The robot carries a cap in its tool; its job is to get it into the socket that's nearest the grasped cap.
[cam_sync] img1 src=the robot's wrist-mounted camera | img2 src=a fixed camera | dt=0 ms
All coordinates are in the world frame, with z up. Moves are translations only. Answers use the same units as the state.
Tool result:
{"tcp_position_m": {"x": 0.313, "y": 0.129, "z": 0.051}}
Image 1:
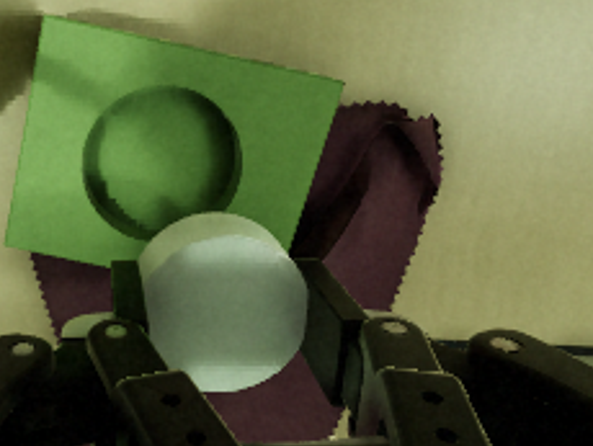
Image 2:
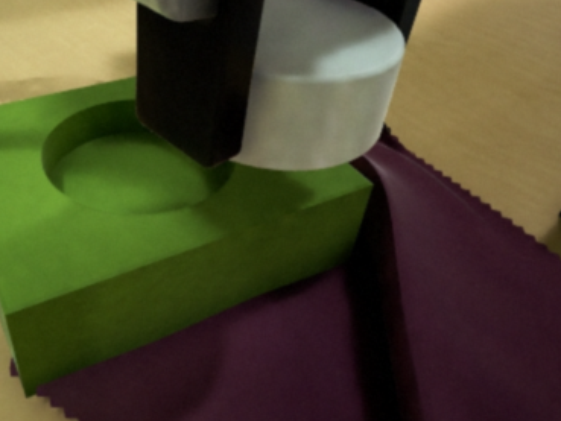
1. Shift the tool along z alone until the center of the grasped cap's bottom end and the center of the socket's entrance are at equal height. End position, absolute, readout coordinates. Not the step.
{"x": 0.313, "y": 0.129, "z": 0.029}
